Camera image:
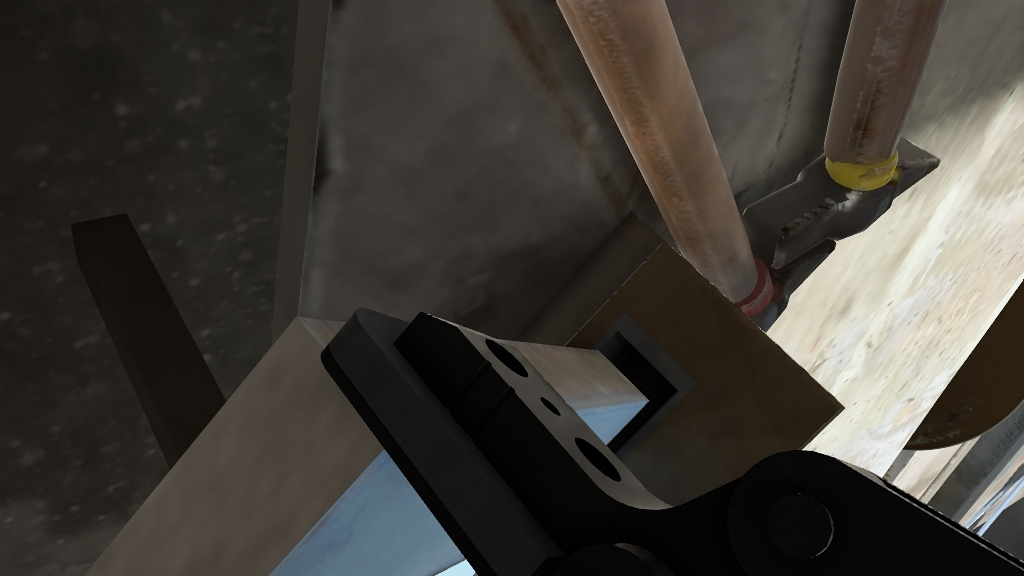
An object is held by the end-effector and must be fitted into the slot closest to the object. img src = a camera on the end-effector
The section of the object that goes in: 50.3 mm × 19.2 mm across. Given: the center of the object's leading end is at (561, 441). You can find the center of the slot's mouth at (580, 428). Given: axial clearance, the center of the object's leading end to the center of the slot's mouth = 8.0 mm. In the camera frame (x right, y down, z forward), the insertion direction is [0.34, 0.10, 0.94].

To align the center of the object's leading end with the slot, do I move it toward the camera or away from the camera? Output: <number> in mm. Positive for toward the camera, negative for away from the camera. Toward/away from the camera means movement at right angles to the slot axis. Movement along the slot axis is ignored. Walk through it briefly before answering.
Leading end at (561, 441), slot at (580, 428)
Gap along the axis ≈ 8.0 mm
Pushed straight in, it lands at (569, 439)
Its miss has a component of 12.9 px away from the camera
Scale that way ≈ 3.41 px/mm
Offset = 12.9 / 3.41 = 3.8 mm
So: 3.8

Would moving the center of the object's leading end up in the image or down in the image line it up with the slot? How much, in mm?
2.3 mm up

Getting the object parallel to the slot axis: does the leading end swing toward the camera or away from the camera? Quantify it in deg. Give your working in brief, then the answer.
If it were straight, the object would be seen about 17° from end-on
It's seen about 17° from end-on
Its rear end leans 17 - 17 = 0°
So: 0 degrees

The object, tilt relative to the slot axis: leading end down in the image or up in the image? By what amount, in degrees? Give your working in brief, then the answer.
Leading end at (561, 441)
50 mm back along its center line: (496, 456)
If it were straight, that would be at (496, 454)
The difference has a component of 1.9 px down in the image
At about 4.61 px/mm, that's 1.9 / 4.61 = 0.4 mm
Its rear end leans asin(0.4 / 50) = 0° that way
So: 0 degrees
